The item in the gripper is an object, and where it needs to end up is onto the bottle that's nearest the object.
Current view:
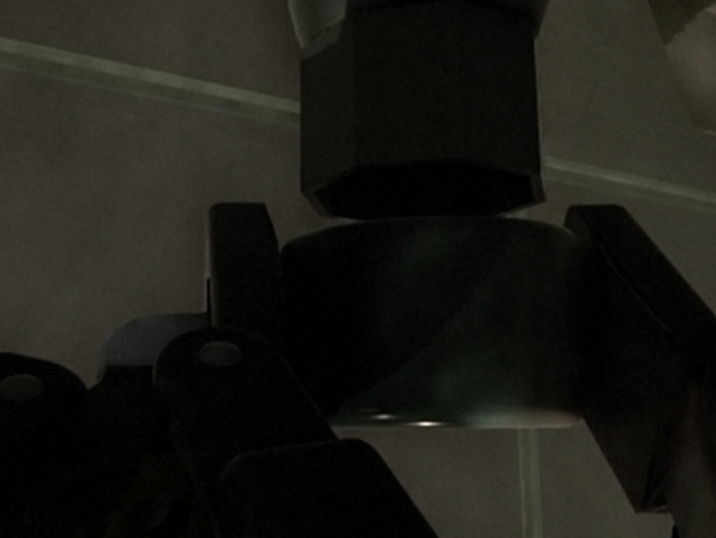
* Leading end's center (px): (426,235)
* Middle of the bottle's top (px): (425,197)
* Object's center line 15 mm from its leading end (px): (429,358)
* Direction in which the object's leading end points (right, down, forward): [0.00, -0.99, 0.11]
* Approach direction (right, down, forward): [0.02, -0.97, 0.24]
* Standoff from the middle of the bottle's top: 6.5 mm
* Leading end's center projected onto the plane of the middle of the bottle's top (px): (424,184)
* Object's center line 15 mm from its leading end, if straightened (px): (430,357)
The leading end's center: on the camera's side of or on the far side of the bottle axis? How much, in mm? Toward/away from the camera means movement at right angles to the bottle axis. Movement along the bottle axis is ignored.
5.5 mm to the camera's side
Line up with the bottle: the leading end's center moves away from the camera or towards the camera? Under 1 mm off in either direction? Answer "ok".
Away
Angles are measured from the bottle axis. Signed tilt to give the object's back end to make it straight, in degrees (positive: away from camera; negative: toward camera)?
-7°
